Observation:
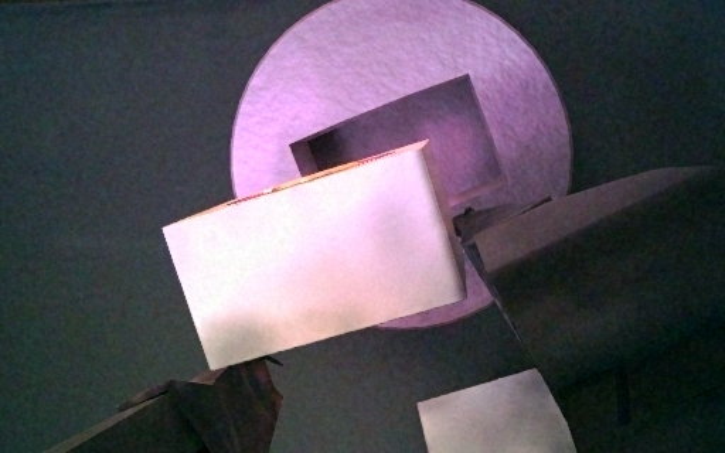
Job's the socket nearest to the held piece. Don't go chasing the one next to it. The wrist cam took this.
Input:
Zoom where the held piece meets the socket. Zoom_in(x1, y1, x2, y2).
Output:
zoom_in(120, 0, 570, 450)
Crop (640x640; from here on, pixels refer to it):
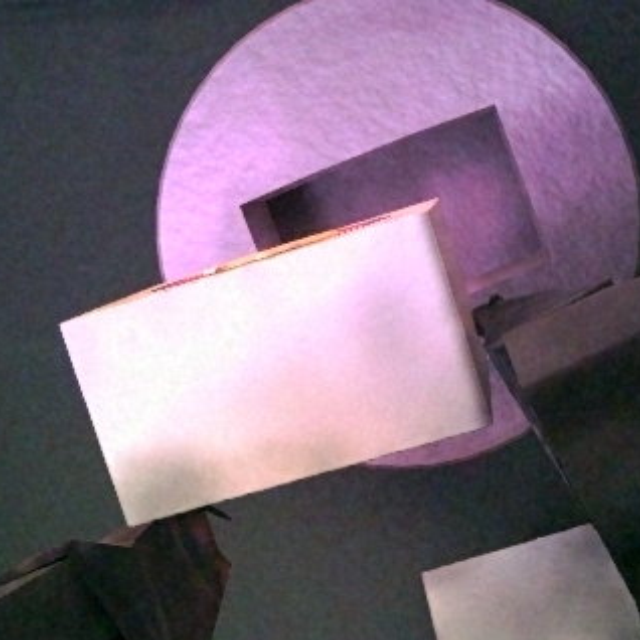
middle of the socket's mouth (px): (394, 232)
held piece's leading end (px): (321, 321)
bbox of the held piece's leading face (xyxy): [157, 197, 488, 439]
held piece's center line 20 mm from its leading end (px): (297, 346)
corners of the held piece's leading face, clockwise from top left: (157, 285), (439, 197), (488, 359), (208, 439)
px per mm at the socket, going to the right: 6.5
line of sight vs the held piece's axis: 11 degrees
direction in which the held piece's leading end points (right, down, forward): [0.11, -0.14, 0.98]
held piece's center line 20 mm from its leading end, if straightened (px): (297, 346)
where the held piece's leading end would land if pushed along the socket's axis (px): (346, 295)
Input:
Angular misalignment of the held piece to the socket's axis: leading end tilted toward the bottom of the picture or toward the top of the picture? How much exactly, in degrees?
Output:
0 degrees
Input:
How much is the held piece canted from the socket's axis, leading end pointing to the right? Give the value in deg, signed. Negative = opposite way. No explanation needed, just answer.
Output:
0
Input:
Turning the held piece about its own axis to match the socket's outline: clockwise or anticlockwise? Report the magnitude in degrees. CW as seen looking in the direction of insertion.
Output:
4 degrees anticlockwise
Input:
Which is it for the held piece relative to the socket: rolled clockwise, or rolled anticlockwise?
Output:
clockwise
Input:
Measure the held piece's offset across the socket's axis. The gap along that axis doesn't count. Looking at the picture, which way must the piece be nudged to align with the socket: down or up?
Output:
Up
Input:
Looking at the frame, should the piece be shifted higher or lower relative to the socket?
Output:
Higher
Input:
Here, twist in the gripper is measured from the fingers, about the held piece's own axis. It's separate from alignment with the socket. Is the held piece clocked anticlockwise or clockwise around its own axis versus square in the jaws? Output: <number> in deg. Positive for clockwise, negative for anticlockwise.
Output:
8
